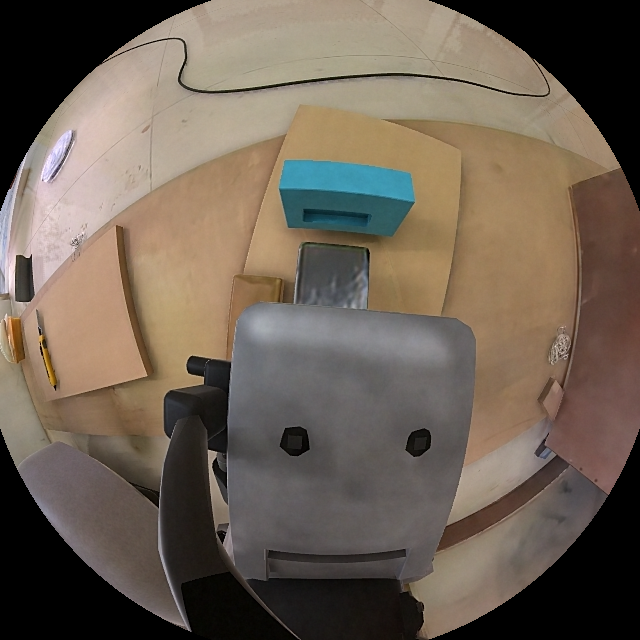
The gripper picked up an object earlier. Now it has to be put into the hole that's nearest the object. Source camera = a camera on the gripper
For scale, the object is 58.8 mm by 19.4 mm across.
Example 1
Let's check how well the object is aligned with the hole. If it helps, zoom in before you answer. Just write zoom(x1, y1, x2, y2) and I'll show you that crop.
zoom(270, 160, 420, 310)
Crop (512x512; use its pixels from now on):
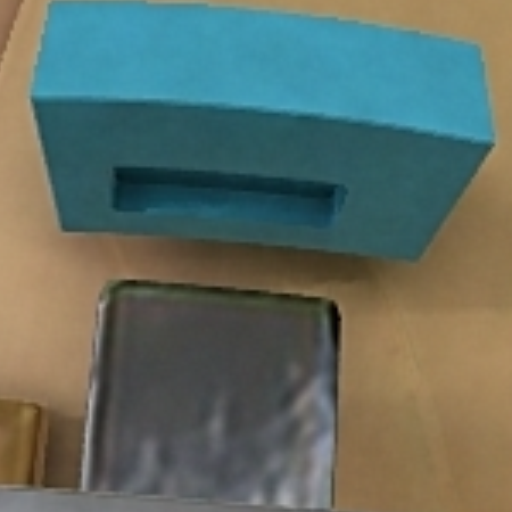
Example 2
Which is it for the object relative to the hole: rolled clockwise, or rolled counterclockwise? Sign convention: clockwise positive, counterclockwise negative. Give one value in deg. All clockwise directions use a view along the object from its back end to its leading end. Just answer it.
0
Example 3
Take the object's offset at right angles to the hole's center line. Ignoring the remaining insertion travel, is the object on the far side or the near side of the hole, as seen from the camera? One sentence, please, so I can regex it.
It is on the near side.
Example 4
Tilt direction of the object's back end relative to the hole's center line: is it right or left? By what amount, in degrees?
Left, 1°
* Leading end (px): (219, 297)
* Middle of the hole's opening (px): (225, 196)
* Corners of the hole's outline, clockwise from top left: (106, 165), (350, 185), (332, 229), (111, 211)
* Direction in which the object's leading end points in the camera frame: [0.08, -0.99, 0.07]
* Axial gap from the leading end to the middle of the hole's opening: 0.0329 m
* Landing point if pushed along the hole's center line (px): (225, 189)
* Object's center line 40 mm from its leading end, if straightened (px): (211, 451)
